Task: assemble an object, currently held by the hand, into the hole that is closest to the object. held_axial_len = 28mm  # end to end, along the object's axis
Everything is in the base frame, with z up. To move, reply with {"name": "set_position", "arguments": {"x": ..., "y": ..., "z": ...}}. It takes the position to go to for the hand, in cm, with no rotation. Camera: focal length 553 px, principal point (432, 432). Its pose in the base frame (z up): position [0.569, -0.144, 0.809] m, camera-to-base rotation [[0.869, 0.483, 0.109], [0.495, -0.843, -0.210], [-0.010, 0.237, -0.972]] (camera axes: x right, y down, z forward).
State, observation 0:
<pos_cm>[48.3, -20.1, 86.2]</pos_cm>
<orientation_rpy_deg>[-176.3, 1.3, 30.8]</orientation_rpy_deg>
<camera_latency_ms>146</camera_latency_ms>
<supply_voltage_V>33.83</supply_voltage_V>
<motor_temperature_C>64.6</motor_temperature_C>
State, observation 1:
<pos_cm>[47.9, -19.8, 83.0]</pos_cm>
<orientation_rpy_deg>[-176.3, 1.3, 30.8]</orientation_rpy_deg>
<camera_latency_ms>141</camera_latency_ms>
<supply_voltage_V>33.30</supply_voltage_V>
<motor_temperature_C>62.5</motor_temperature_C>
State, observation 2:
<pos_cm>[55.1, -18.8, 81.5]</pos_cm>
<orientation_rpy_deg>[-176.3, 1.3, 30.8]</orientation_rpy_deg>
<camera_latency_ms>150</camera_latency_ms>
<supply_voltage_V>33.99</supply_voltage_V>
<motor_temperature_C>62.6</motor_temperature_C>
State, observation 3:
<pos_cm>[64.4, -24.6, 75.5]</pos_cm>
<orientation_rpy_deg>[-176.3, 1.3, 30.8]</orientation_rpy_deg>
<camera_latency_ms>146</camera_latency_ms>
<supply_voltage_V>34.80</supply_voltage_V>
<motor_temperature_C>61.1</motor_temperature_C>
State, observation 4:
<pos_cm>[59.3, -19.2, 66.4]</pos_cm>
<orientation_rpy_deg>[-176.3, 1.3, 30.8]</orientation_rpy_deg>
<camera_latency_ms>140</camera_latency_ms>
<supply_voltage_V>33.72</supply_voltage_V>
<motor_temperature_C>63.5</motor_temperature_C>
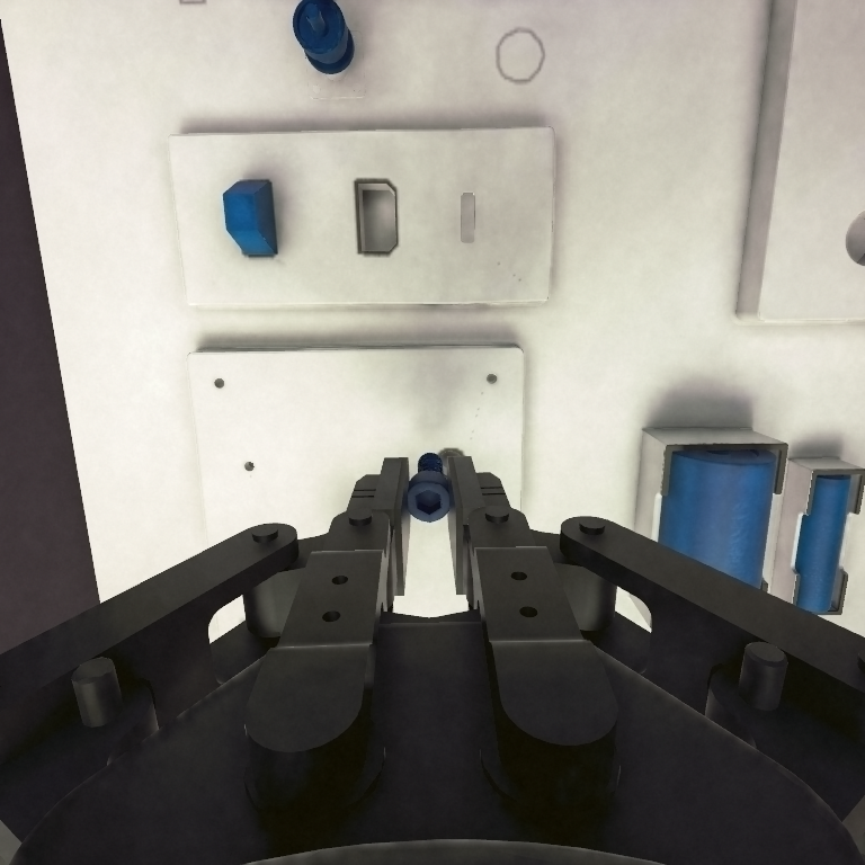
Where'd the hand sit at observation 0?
[48.3, -20.1, 86.2]
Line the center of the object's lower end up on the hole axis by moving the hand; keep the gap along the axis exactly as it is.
{"name": "set_position", "arguments": {"x": 60.1, "y": -19.2, "z": 66.4}}
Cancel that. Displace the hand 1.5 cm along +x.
{"name": "set_position", "arguments": {"x": 60.8, "y": -19.2, "z": 66.4}}
